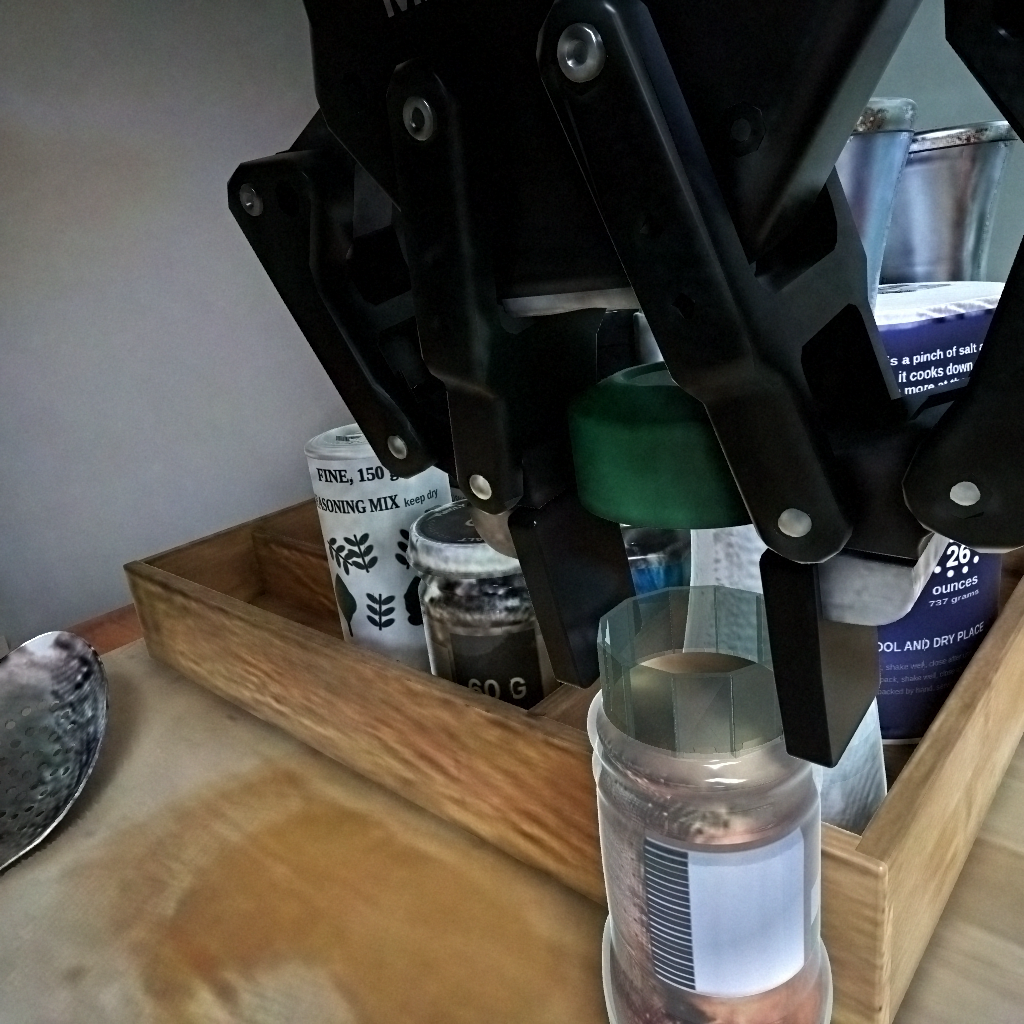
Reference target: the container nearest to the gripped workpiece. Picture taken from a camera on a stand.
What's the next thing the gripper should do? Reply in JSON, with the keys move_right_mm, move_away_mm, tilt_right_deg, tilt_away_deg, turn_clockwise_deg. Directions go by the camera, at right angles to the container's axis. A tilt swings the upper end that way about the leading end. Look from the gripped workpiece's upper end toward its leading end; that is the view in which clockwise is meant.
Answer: {"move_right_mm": -1.6, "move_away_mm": -2.1, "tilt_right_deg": 0, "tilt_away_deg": 0, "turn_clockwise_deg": 0}

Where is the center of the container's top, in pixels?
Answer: (696, 626)

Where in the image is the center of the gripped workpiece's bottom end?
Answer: (698, 488)

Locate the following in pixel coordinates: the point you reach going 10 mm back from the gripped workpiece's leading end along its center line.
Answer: (696, 428)

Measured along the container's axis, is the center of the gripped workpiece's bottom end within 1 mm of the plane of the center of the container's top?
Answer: No

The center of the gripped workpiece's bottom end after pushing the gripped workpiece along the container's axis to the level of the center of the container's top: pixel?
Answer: (705, 620)

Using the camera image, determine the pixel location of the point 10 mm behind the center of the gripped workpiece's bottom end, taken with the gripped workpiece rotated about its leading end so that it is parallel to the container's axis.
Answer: (696, 429)

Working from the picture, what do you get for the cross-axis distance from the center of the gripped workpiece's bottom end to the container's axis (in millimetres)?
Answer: 3 mm

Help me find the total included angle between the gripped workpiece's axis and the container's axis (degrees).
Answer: 0°
